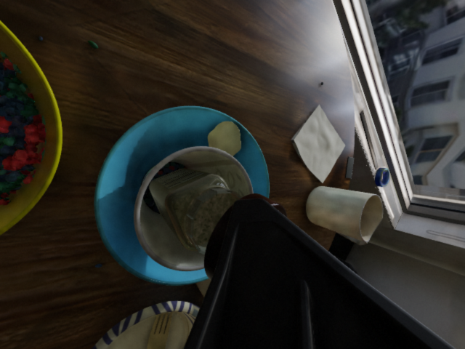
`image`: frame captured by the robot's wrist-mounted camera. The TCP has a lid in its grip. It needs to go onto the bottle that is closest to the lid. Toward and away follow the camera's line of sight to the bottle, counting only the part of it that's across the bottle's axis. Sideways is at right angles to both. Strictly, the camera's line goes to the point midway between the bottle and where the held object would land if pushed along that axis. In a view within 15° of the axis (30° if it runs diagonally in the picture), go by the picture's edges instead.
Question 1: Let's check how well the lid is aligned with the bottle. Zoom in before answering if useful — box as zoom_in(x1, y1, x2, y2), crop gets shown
zoom_in(130, 140, 290, 300)
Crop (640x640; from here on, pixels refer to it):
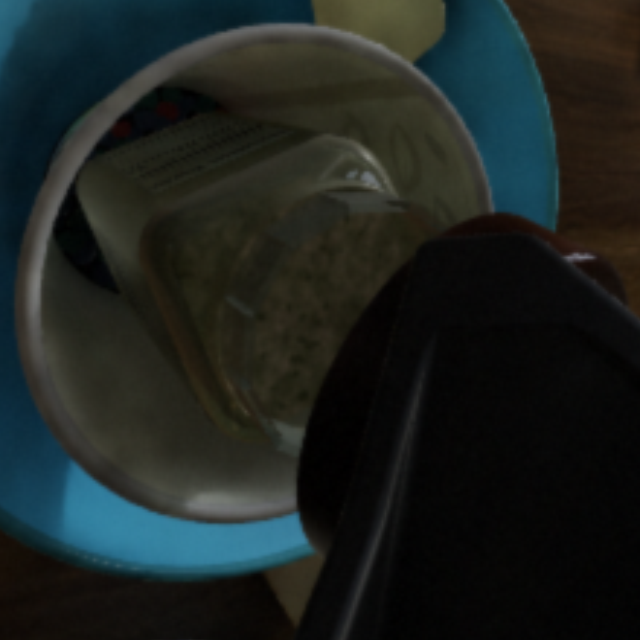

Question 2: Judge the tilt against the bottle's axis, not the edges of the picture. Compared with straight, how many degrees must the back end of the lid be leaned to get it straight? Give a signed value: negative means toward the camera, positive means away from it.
-20°

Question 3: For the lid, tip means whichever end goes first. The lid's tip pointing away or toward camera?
toward

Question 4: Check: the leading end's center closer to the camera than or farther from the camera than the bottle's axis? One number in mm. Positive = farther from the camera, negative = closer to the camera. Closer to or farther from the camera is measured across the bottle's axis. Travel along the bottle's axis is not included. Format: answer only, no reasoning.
-0.4

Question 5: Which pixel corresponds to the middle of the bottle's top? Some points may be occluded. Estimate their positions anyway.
(373, 335)

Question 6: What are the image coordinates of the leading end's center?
(444, 388)

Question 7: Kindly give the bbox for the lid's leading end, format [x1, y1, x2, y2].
[294, 211, 554, 563]

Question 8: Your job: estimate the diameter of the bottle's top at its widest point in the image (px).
282 px

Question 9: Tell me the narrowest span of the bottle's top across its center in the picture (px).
226 px

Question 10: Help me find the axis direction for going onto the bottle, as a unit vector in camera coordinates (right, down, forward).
[-0.52, -0.09, 0.85]

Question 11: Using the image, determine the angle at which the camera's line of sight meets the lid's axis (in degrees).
61 degrees

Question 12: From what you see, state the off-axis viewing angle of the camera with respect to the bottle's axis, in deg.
35 degrees

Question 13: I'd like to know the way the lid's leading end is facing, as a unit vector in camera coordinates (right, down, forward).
[-0.71, -0.29, 0.64]

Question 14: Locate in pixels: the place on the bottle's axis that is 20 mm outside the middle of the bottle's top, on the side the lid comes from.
(453, 387)

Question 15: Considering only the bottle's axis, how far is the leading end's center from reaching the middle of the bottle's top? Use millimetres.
19.1 mm

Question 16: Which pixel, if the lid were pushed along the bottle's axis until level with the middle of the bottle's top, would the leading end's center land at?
(369, 337)
